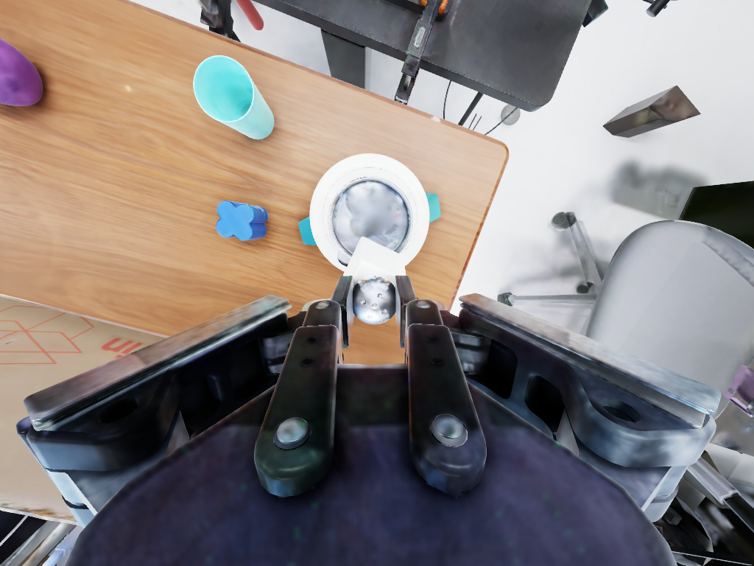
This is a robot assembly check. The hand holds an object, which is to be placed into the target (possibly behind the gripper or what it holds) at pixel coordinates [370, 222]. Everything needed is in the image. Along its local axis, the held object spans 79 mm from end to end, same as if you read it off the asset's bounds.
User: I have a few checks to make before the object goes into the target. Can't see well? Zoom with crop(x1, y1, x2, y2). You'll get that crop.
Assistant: crop(270, 110, 570, 410)
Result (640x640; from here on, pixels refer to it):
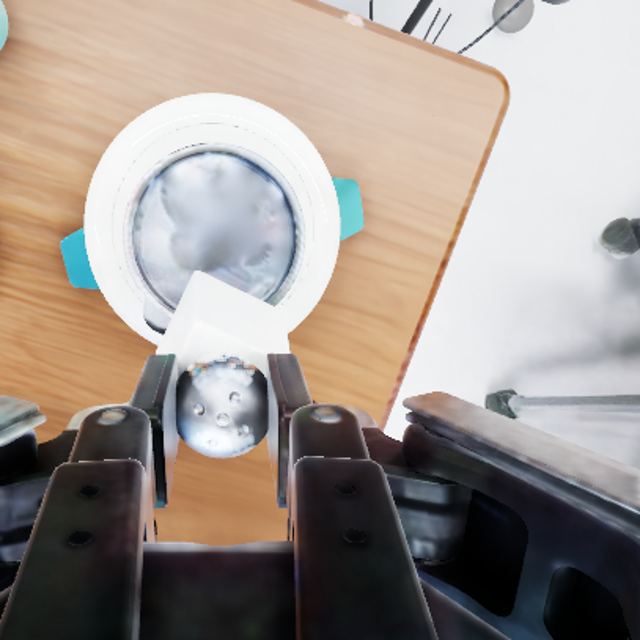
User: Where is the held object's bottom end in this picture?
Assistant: (219, 333)
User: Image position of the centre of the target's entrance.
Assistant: (214, 239)
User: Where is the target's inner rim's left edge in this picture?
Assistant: (132, 239)
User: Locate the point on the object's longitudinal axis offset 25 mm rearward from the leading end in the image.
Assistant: (219, 354)
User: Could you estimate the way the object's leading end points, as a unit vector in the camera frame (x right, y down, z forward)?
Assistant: [-0.02, -0.33, 0.94]
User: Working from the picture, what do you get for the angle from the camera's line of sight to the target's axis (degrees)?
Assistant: 1.2
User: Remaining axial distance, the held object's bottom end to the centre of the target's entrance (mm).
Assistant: Can't tell exactly from nearly end-on: about 0 to 16 mm. A side view would help.
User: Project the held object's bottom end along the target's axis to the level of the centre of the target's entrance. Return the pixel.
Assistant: (219, 331)
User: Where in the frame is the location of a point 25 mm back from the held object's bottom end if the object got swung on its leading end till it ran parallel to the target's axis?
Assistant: (221, 345)
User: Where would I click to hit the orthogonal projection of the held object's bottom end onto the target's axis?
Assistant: (214, 239)
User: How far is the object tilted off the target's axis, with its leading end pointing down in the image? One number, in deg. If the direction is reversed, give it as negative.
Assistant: -6.7
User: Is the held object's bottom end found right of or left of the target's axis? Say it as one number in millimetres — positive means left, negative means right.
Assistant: -1.4
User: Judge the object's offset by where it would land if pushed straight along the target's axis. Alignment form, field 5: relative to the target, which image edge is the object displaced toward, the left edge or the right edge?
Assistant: Right edge
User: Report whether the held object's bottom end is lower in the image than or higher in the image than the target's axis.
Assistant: Lower
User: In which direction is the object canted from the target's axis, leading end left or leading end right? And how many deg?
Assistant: 1.2° right
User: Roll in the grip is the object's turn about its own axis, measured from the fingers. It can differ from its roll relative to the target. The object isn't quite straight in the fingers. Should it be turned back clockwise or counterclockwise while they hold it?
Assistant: It should be turned back counterclockwise, 26.2 degrees.
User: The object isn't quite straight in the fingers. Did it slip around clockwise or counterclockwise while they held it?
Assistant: It slipped around clockwise, 26.2 degrees.
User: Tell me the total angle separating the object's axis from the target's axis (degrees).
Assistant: 6.8
